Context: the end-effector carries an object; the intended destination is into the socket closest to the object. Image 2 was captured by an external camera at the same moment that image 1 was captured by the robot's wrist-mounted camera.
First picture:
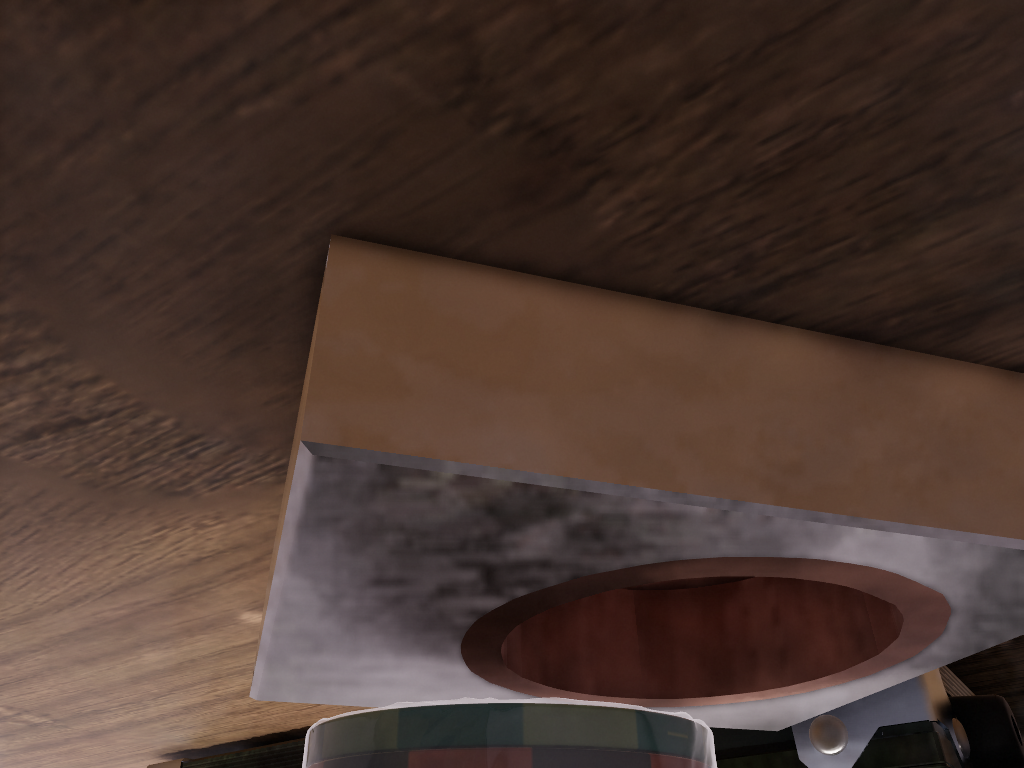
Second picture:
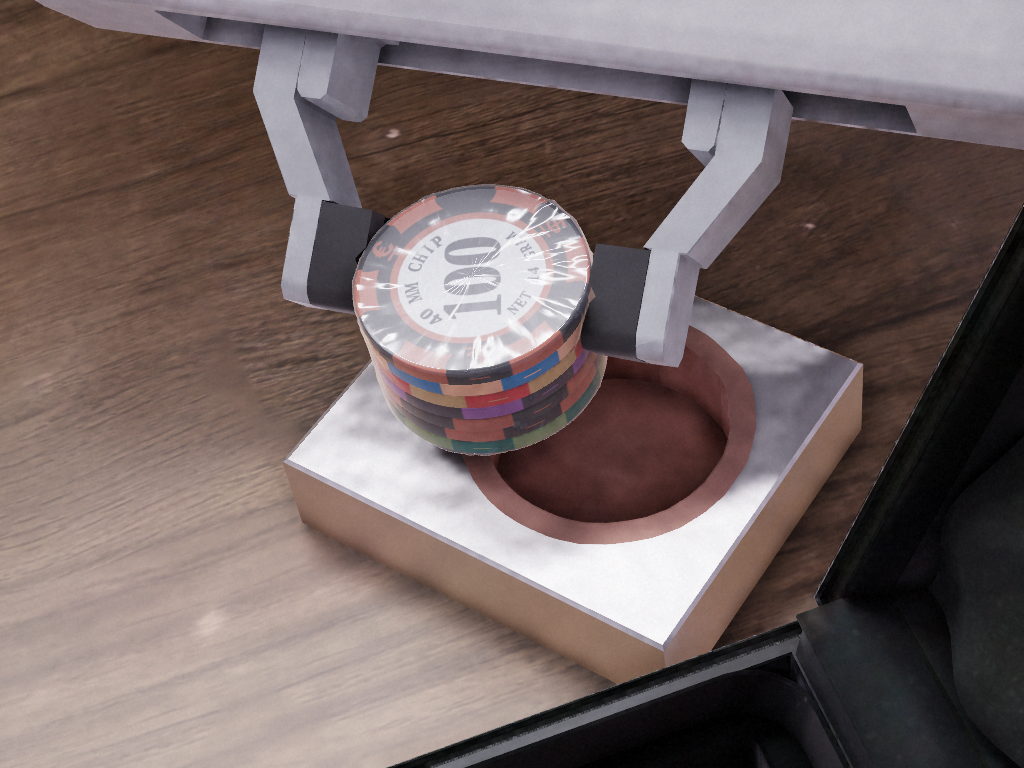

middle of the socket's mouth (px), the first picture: (696, 649)
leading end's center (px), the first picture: (509, 729)
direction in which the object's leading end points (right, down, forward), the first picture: [0.00, -0.86, 0.51]
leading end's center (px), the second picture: (493, 361)
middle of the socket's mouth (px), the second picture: (607, 421)
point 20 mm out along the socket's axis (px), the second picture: (598, 349)
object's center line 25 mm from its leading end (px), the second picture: (471, 274)
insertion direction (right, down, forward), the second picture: [0.11, 0.63, 0.77]
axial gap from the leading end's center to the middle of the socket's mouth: 8.7 mm
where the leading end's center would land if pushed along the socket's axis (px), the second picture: (499, 392)
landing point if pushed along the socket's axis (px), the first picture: (508, 644)
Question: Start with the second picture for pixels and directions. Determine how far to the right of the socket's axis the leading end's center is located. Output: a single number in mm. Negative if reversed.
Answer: -18.3
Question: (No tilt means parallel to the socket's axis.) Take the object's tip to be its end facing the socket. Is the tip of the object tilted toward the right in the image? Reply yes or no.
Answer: yes
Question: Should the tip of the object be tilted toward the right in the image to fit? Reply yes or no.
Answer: no
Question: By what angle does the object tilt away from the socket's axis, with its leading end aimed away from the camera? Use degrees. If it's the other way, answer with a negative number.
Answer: 3.4
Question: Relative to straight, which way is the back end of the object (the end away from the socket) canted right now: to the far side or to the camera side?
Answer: Camera side
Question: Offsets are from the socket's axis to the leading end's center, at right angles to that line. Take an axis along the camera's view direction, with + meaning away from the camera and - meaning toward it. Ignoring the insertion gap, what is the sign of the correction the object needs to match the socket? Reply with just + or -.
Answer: -
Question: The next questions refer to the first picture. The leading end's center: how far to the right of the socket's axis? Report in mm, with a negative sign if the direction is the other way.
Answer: -20.6
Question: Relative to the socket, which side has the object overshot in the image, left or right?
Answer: Left
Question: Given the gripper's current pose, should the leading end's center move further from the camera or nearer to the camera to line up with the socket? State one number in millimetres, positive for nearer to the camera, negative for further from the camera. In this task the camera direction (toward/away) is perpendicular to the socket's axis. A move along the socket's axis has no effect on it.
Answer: -5.0
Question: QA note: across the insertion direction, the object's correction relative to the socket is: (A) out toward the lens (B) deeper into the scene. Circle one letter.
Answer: B
